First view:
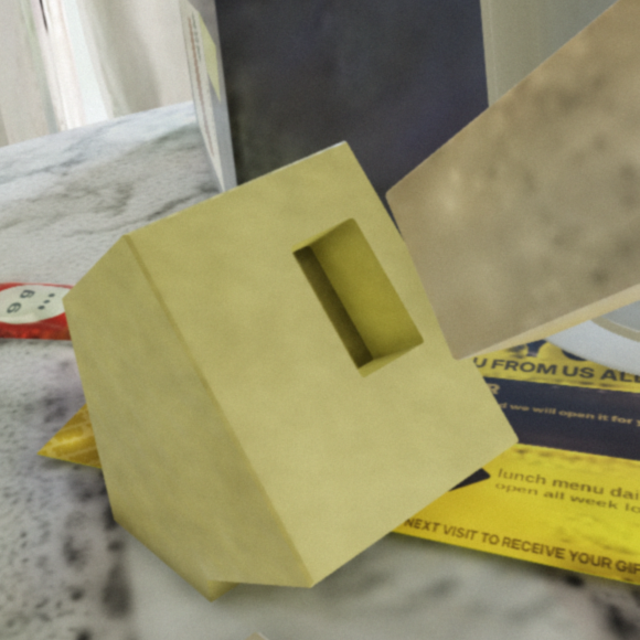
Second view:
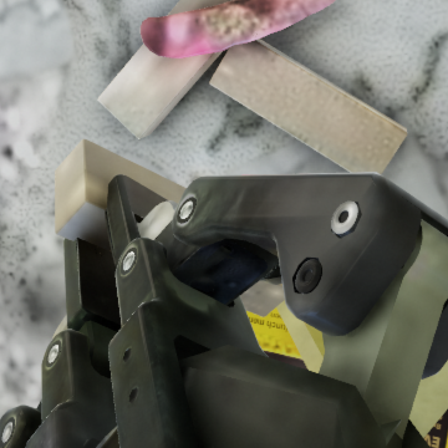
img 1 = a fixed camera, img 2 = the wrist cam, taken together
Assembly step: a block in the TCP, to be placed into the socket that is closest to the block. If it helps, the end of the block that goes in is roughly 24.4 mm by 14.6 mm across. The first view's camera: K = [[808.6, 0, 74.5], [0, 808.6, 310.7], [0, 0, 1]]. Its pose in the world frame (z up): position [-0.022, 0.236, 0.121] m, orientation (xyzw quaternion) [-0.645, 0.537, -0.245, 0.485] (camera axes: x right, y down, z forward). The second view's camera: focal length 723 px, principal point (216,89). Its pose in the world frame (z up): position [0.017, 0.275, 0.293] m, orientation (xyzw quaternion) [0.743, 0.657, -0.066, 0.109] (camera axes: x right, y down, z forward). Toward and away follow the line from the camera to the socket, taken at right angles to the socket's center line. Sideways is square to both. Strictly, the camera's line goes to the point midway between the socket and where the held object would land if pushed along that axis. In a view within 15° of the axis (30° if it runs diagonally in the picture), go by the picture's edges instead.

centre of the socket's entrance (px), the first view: (357,295)
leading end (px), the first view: (459,266)
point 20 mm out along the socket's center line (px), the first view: (439,256)
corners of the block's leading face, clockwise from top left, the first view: (381,193), (467,178), (540,340), (451,362)
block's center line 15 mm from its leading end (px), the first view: (542,217)
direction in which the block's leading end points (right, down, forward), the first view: [-0.21, 0.33, 0.92]
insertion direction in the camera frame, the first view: [-0.29, 0.27, 0.92]
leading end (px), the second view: (270,273)
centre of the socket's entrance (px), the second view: (328,326)
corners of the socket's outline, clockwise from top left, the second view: (327,285), (358,334), (330,370), (301,319)
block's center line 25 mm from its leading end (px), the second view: (211,247)
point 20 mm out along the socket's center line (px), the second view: (283,307)
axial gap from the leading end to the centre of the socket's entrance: 30.2 mm
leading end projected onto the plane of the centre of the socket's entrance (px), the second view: (340,303)
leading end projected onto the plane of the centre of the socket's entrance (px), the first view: (329,323)

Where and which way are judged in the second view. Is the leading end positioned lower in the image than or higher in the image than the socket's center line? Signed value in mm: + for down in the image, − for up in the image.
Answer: -8.2

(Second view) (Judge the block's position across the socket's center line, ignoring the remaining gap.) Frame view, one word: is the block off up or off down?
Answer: up

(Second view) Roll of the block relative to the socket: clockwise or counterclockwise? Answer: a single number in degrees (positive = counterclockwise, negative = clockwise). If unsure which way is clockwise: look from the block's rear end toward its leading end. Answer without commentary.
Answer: -14

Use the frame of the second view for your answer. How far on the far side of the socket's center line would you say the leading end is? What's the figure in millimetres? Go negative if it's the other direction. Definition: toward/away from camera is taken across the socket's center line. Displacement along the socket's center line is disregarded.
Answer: -1.7

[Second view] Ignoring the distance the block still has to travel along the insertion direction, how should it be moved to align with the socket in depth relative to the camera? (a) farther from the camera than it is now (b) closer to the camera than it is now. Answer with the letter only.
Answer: a

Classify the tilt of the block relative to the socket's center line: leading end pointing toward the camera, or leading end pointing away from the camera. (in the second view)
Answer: away
